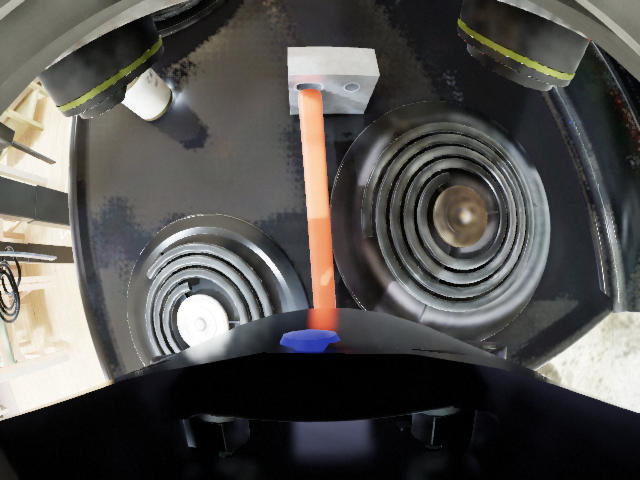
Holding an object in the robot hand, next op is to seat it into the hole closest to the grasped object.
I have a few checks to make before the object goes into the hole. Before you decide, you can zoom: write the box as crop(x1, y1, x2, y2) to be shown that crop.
crop(260, 60, 360, 160)
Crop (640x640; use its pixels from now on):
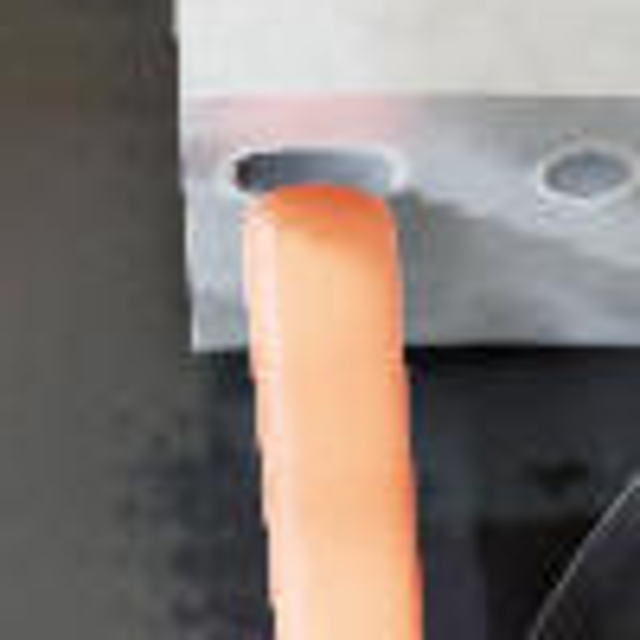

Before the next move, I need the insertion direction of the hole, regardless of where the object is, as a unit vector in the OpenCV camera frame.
[-0.06, -1.00, 0.07]

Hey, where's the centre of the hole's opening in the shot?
(313, 174)

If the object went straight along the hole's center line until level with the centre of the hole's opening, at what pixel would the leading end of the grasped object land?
(315, 184)

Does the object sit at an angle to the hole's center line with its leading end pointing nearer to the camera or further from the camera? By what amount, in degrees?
1 degree further

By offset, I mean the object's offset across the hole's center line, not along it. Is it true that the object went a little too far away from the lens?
Yes

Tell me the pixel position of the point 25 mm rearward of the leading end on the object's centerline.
(329, 378)

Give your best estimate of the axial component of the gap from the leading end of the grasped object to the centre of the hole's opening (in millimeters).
1

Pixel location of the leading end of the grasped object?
(315, 194)
